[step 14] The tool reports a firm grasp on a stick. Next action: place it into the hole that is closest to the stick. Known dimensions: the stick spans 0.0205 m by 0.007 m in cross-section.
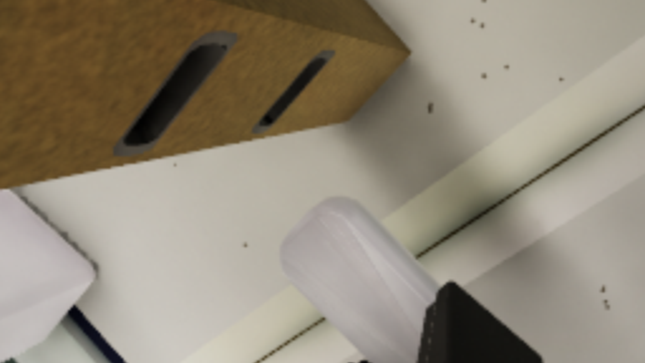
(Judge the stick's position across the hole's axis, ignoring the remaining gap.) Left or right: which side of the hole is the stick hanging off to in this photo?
right
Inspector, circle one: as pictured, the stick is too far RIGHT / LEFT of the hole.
Right
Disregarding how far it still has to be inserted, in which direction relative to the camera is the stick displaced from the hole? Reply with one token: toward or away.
away
